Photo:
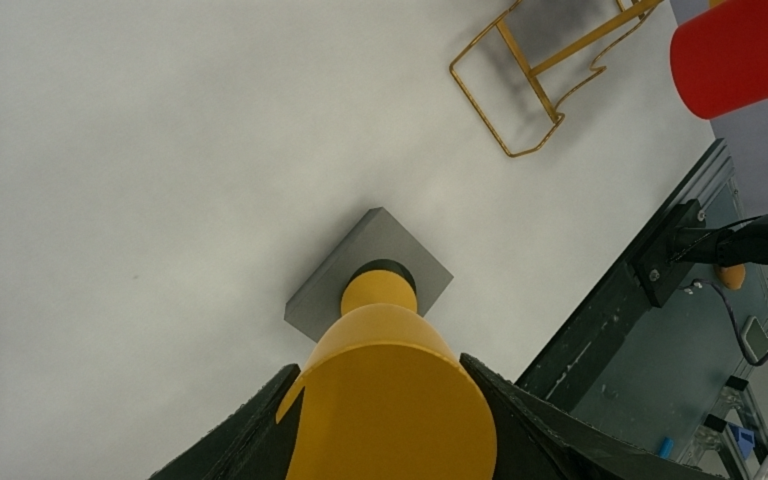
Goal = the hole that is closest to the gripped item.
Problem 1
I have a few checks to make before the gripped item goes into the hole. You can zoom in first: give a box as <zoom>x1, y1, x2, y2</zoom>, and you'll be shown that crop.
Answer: <zoom>270, 110, 640, 480</zoom>
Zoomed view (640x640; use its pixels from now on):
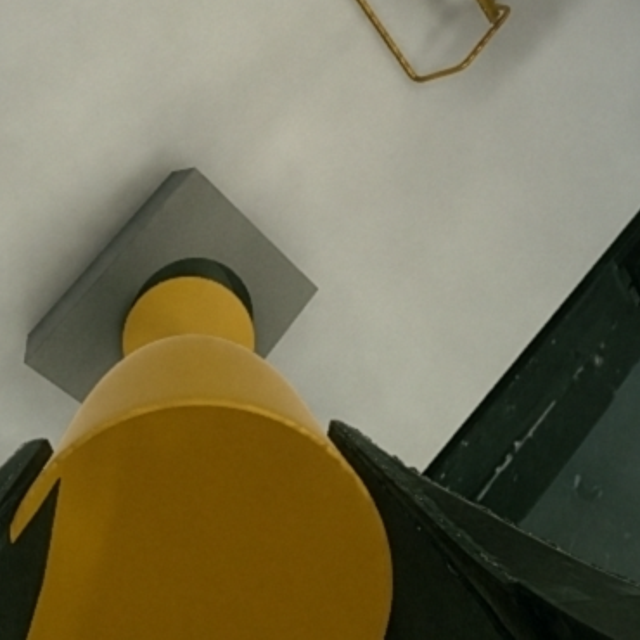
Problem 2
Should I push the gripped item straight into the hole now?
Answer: No. Tilt the gripped item's back end 17° to the right, pivoting on its leading end. Move the gripped item 7.6 mm to the right and 6.2 mm toward the top of the picture. Then push it straight in.
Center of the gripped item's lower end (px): (188, 341)
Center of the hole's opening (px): (193, 322)
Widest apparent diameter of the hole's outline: 133 px
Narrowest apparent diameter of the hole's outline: 120 px
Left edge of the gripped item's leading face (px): (123, 342)
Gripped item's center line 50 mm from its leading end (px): (190, 375)
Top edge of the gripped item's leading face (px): (188, 276)
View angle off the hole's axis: 24°
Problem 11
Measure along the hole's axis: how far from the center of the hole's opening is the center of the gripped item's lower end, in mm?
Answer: Hard to tell at this size: about 7 to 36 mm. A closer look would help.
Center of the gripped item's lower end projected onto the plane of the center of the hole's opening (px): (181, 334)
